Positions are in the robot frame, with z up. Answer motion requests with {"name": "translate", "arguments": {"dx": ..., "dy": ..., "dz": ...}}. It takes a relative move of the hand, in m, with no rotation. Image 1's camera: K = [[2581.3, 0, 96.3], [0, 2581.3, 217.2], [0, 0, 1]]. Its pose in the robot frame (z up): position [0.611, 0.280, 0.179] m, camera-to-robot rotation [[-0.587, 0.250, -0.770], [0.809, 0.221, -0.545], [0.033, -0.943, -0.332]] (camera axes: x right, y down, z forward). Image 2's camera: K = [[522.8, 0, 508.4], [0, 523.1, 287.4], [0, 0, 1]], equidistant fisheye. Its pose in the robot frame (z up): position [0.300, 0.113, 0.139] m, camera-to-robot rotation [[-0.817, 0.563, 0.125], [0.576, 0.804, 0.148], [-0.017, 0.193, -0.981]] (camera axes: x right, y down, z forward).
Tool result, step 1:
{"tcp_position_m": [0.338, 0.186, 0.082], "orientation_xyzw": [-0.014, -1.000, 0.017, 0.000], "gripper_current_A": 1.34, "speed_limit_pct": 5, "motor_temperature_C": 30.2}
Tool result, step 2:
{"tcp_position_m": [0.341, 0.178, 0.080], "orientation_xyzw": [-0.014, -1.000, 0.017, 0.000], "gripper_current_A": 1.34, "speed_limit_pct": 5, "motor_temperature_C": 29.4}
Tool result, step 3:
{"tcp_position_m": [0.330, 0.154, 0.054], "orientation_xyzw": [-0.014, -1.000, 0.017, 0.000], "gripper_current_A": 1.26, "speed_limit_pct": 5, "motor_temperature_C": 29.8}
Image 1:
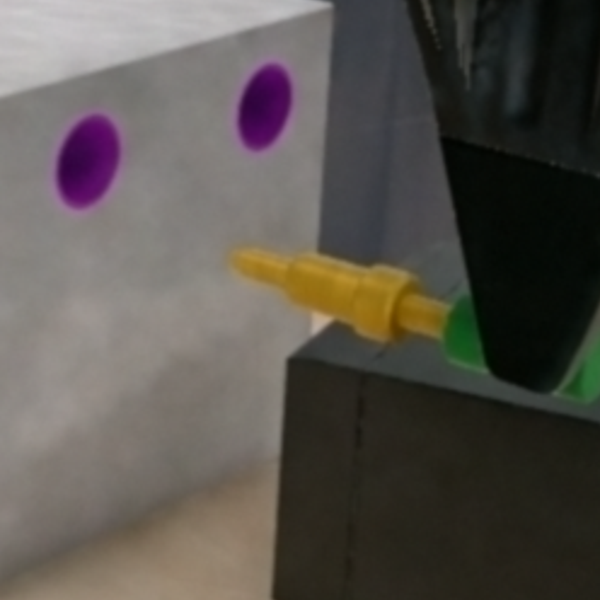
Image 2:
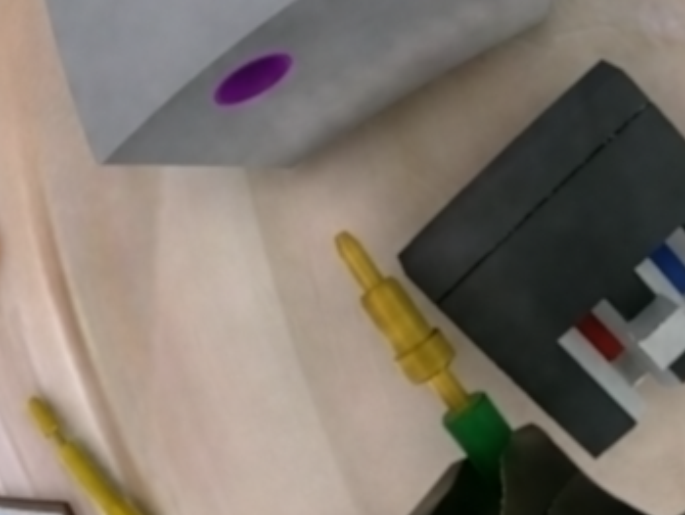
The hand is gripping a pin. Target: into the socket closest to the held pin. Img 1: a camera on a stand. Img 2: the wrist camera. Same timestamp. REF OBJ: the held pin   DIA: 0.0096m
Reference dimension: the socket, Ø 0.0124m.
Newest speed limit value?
5%
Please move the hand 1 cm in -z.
{"name": "translate", "arguments": {"dx": 0.000, "dy": 0.000, "dz": -0.010}}
